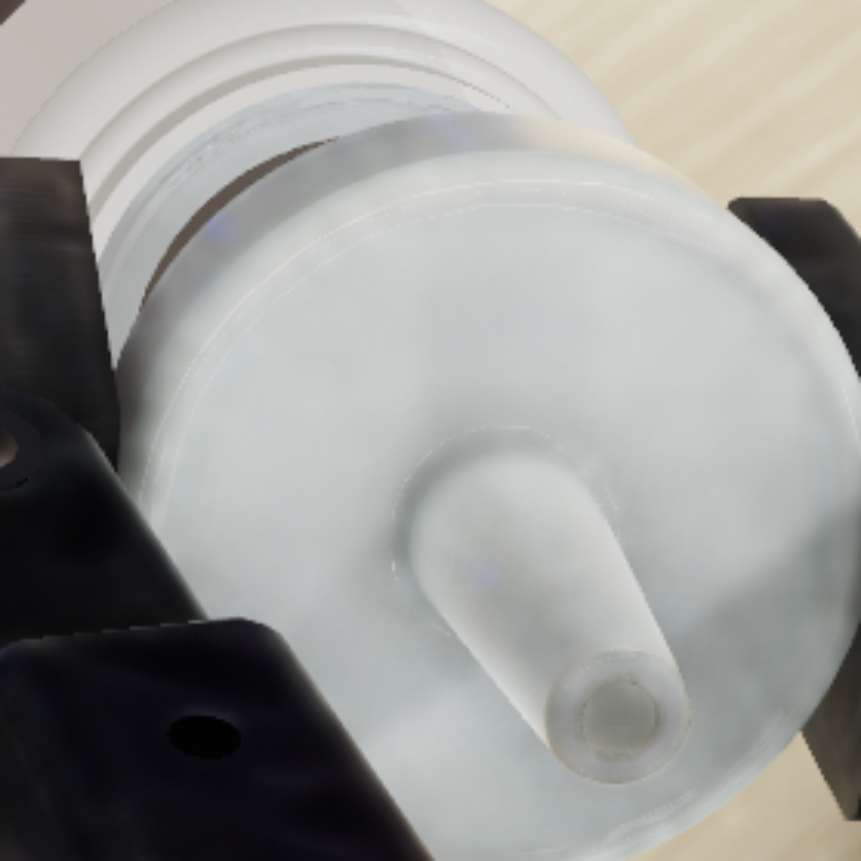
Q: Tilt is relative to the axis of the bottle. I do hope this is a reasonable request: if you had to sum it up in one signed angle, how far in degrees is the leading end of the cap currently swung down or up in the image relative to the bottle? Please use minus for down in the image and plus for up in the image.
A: +4°

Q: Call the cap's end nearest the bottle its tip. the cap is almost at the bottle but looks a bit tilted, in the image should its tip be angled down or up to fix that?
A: its tip should be angled down.

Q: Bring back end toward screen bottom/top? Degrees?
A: Toward screen top, 4°

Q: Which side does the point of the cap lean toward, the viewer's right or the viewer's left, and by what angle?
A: The viewer's right, 2°

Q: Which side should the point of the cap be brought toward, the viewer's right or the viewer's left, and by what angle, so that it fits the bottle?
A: The viewer's left, 2°

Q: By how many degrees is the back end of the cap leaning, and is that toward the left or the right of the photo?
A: 2°, toward the left.

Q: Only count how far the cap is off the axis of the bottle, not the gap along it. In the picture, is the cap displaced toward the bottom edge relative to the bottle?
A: Yes

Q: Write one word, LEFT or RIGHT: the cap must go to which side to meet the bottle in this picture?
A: LEFT

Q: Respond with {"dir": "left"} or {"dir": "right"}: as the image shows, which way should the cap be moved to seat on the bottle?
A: {"dir": "left"}

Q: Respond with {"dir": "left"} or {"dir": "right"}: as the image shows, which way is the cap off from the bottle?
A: {"dir": "right"}
